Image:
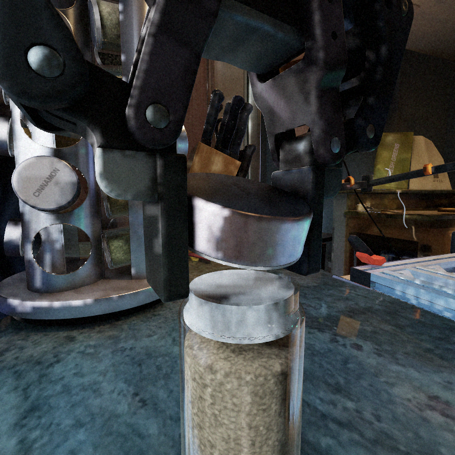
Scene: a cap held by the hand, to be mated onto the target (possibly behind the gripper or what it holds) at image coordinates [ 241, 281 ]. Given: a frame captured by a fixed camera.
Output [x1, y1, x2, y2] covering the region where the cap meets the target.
[130, 160, 340, 370]
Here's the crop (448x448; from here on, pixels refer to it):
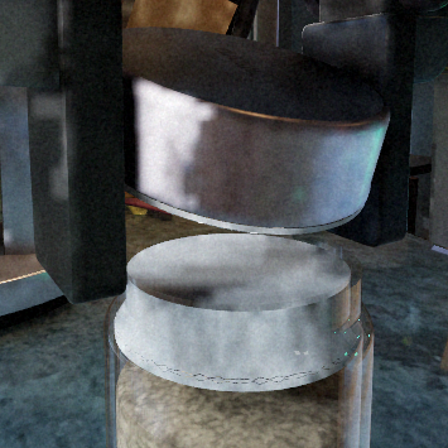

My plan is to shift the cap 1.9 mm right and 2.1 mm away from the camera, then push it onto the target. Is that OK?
Not yet. Tilt the cap's top 13 degrees left and 16 degrees away from the camera, pivoting on its leading end. Then make that move, and slide it straight on.

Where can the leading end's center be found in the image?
(225, 155)

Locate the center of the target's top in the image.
(237, 257)

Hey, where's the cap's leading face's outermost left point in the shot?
(84, 127)

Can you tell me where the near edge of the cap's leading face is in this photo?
(211, 228)

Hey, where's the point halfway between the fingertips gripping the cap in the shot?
(234, 266)

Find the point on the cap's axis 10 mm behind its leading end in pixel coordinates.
(238, 95)

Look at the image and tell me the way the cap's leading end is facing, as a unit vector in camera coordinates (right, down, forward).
[-0.20, 0.90, 0.38]

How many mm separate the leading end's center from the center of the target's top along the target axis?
17.5 mm

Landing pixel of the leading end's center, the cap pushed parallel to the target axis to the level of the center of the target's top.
(225, 262)
